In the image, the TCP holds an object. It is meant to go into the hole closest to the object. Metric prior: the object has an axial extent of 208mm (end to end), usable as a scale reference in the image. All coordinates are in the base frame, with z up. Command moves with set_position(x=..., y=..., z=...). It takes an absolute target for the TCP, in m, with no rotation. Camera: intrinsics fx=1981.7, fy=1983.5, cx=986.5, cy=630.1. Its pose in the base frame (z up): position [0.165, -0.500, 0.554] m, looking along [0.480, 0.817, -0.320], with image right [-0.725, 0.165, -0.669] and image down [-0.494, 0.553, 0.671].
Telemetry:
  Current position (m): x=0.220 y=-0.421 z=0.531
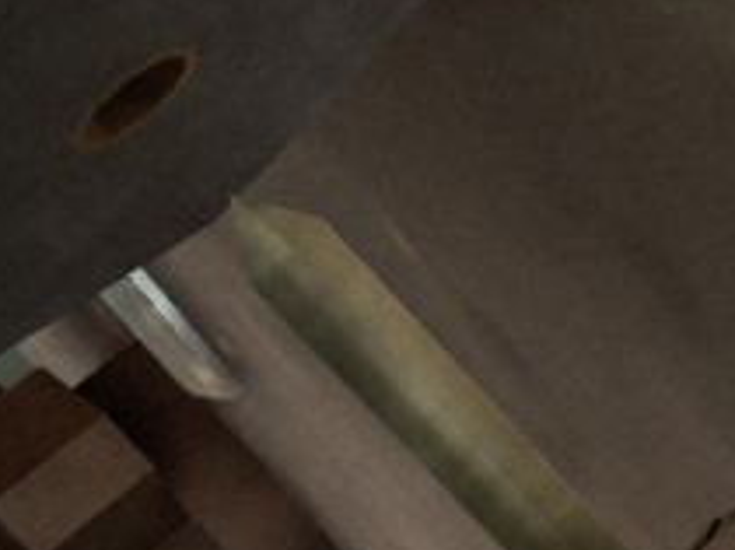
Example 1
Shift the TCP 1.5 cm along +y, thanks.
set_position(x=0.220, y=-0.406, z=0.531)
